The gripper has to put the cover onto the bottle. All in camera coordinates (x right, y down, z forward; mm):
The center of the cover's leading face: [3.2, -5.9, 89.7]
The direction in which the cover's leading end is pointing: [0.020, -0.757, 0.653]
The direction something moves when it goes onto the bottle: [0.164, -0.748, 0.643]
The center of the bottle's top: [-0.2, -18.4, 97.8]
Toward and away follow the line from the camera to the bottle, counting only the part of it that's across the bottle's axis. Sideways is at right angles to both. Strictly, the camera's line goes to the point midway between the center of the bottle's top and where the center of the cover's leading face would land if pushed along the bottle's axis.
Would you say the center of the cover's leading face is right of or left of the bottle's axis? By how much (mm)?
right, 6.0 mm

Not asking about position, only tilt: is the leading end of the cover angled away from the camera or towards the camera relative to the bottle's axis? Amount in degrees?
away, 1°

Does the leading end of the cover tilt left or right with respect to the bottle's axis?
left

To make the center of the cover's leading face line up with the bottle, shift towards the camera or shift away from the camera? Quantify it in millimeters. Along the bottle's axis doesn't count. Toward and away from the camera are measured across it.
towards, 1.1 mm
